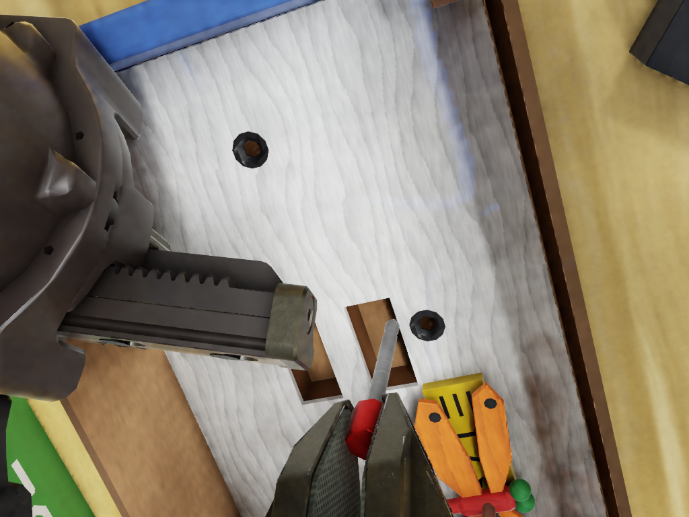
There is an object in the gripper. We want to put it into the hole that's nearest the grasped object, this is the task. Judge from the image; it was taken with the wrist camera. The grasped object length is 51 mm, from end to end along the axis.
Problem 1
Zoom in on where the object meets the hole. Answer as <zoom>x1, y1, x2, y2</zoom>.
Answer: <zoom>310, 280, 440, 410</zoom>
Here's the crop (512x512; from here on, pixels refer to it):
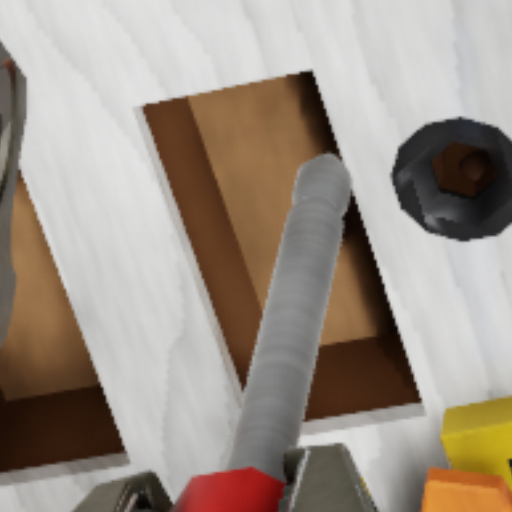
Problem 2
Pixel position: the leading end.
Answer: (328, 161)
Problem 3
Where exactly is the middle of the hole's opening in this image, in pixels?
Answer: (461, 180)
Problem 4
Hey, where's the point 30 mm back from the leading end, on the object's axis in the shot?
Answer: (270, 420)
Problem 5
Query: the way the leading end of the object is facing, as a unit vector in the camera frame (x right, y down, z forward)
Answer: [0.18, -0.46, 0.87]
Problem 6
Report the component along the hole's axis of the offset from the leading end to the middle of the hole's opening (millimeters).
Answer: 2.6 mm
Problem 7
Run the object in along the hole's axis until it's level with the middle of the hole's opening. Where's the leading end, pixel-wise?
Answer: (333, 144)
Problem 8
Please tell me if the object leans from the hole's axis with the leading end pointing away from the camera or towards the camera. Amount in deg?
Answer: towards, 4 degrees
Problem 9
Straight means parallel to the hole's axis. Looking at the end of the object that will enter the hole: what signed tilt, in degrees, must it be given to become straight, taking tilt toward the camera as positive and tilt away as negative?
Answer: -4°
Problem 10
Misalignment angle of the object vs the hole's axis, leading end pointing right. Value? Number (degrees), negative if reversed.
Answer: -1
